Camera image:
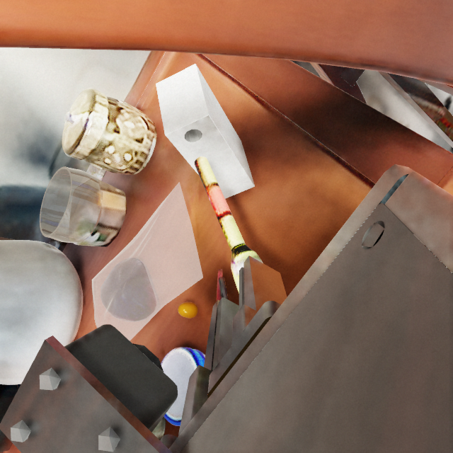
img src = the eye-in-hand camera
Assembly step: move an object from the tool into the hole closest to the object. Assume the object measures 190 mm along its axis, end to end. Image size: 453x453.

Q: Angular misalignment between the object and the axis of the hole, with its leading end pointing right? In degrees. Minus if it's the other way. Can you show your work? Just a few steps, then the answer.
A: Leading end at (199, 159)
50 mm back along its center line: (234, 239)
If it were straight, that would be at (219, 243)
The difference has a component of 16.3 px right
At about 2.2 px/mm, that's 16.3 / 2.2 = 7.4 mm
Its rear end leans asin(7.4 / 50) = 9° that way, so its leading end points left
=> -9
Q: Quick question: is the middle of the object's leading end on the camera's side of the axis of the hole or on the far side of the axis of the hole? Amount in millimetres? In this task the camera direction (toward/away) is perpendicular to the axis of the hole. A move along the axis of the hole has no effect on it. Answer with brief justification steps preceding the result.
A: Leading end at (199, 159), hole at (193, 135)
Gap along the axis ≈ 13.8 mm
Pushed straight in, it lands at (195, 139)
Its miss has a component of 4.5 px away from the camera
Scale that way ≈ 1.33 px/mm
Offset = 4.5 / 1.33 = 3.4 mm
=> far side, 3.4 mm
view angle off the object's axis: 51°
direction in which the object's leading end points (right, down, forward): [-0.35, -0.80, 0.48]
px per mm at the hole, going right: 1.9
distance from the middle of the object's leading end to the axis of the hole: 3.4 mm
